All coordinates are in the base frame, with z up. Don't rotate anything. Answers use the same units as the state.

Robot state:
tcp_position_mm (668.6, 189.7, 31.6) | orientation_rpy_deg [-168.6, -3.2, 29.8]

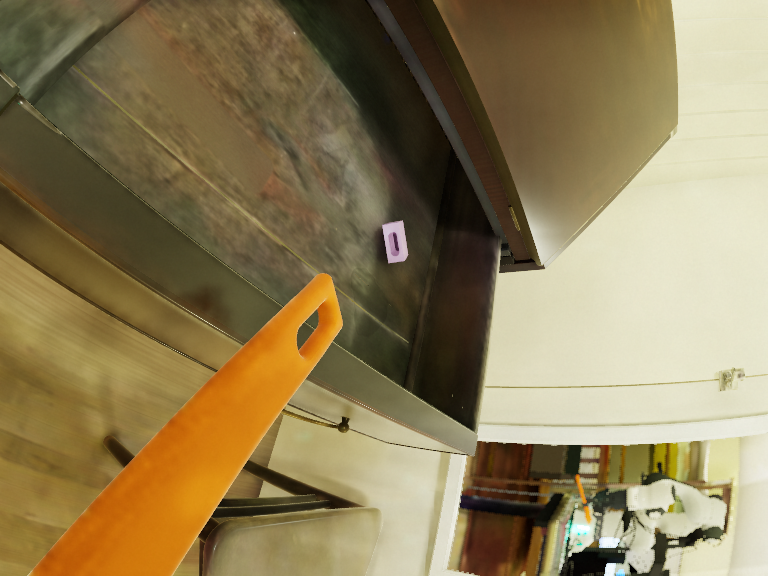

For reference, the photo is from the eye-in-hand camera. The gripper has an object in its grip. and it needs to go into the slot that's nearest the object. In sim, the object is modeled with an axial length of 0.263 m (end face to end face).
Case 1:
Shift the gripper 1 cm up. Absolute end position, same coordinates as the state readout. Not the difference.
(668.6, 189.7, 41.6)
